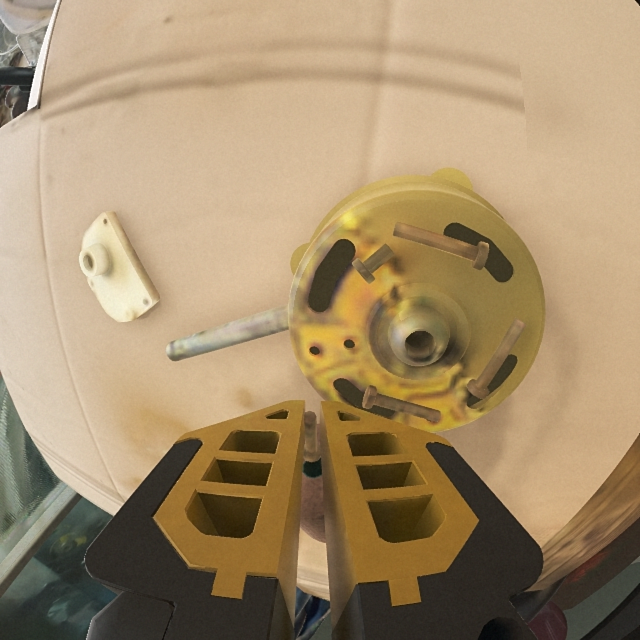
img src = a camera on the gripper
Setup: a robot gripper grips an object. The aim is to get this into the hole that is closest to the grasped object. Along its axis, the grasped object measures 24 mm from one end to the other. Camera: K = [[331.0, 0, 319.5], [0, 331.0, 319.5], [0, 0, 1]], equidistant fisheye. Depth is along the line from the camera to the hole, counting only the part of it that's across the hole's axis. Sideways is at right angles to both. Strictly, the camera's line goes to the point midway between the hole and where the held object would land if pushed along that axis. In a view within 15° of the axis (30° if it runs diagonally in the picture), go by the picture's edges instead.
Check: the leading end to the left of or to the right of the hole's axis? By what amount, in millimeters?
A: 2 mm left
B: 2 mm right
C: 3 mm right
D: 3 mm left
B
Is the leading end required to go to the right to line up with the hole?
No
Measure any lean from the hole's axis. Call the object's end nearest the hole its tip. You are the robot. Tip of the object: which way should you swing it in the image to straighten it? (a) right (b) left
a
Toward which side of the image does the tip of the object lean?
Left
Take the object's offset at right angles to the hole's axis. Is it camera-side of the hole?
No.
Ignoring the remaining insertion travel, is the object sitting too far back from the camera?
Yes.
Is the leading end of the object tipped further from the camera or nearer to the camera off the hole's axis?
Further
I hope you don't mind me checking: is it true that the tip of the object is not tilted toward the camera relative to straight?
Yes
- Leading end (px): [311, 453]
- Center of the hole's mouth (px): [314, 466]
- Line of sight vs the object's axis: 26 degrees
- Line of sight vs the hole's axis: 32 degrees
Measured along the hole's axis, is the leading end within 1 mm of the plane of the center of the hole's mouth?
No
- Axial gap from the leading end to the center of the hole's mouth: 5 mm
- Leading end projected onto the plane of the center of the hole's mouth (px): [315, 460]
